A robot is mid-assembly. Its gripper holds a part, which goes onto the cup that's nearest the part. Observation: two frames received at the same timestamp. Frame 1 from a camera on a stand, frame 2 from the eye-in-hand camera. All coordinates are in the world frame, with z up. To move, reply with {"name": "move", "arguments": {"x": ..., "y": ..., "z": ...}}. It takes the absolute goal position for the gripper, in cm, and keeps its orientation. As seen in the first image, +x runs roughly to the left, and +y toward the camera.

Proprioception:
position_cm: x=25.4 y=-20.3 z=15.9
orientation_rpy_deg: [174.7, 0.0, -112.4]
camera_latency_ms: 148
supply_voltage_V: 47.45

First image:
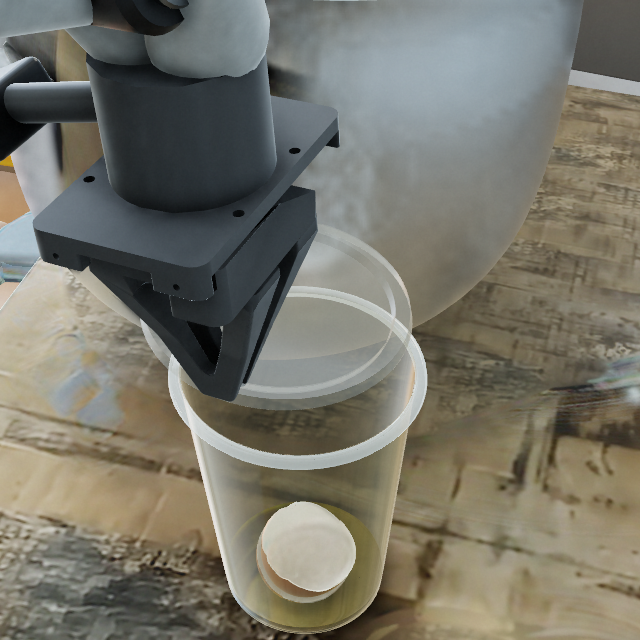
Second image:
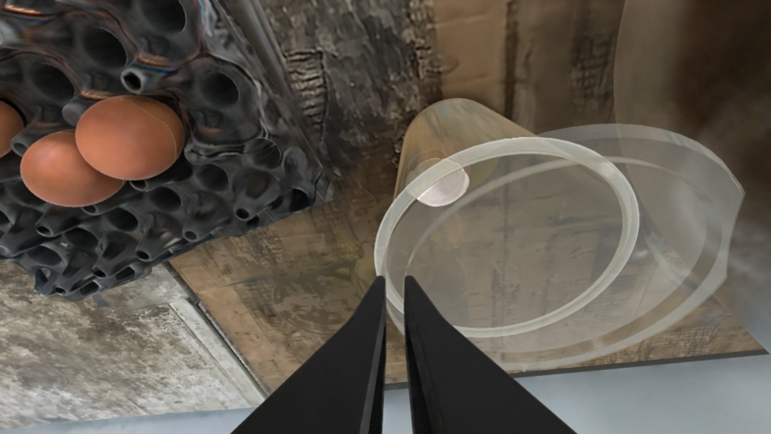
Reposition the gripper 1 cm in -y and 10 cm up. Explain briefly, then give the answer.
Now at x=25.4 y=-20.3 z=15.9
Move by x=0.0 y=-1.0 z=10.0
x: 25.4 + 0.0 = 25.4
y: -20.3 - 1.0 = -21.3
z: 15.9 + 10.0 = 25.9
Final answer: {"name": "move", "arguments": {"x": 25.4, "y": -21.3, "z": 25.9}}
